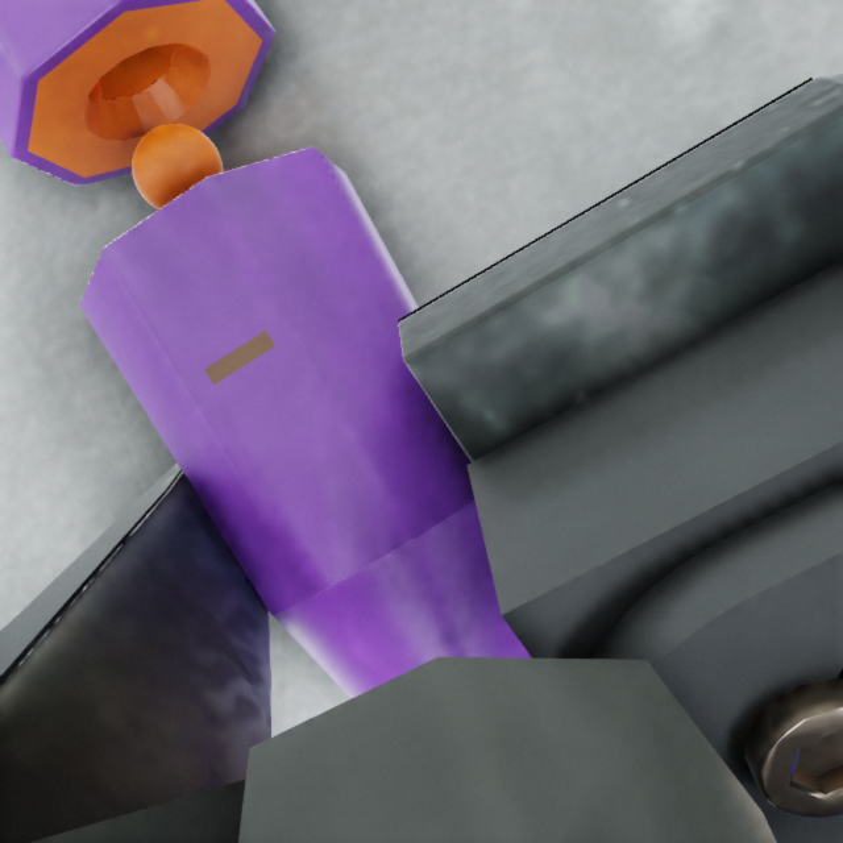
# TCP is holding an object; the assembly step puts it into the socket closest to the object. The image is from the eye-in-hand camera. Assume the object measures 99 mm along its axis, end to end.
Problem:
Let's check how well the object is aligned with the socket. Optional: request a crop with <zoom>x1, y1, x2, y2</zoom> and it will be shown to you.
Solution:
<zoom>0, 0, 520, 520</zoom>
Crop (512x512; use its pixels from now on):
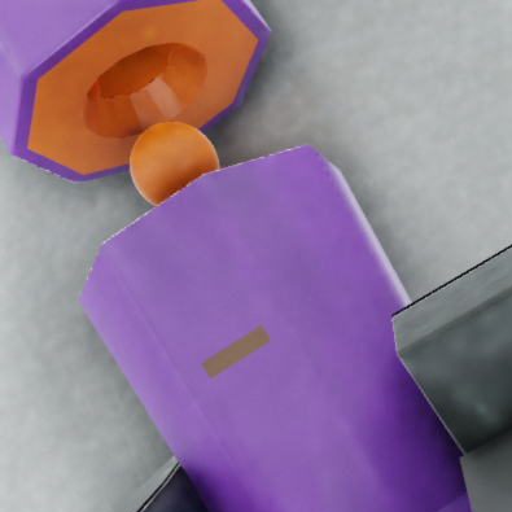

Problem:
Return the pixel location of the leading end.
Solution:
(153, 130)

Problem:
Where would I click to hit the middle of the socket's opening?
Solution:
(145, 91)

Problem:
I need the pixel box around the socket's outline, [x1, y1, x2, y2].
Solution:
[85, 44, 203, 135]

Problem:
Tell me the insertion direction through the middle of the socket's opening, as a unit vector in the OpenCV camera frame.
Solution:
[-0.53, -0.84, 0.11]

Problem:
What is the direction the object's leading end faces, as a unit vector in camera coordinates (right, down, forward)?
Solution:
[-0.50, -0.86, 0.05]

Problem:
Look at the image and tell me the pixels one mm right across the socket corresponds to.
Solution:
7.9

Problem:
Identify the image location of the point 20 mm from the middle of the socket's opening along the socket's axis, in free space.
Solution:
(225, 220)

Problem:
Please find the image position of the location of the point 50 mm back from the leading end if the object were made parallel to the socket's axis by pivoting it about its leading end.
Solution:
(361, 465)

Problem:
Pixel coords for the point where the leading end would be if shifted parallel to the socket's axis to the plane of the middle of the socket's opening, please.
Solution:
(134, 99)

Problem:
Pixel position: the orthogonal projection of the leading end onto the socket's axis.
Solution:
(164, 122)

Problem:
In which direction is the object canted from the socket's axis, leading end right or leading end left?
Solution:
Right

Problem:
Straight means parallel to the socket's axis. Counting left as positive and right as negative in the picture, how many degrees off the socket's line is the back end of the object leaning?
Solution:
2°

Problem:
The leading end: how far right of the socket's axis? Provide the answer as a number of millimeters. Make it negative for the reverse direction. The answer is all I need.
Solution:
-1.7

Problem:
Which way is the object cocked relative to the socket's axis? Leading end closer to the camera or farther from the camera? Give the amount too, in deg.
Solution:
Closer, 4 degrees

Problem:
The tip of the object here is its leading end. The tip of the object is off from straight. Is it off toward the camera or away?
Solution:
toward
